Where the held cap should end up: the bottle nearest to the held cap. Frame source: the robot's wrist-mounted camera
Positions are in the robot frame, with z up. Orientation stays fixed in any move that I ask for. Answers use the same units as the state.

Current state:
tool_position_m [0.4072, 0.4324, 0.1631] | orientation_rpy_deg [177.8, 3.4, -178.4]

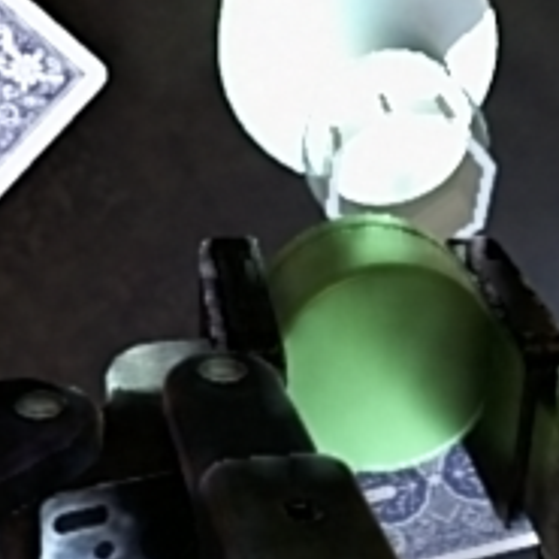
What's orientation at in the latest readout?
[177.8, 3.4, -178.4]
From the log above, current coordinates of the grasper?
[0.4072, 0.4324, 0.1631]
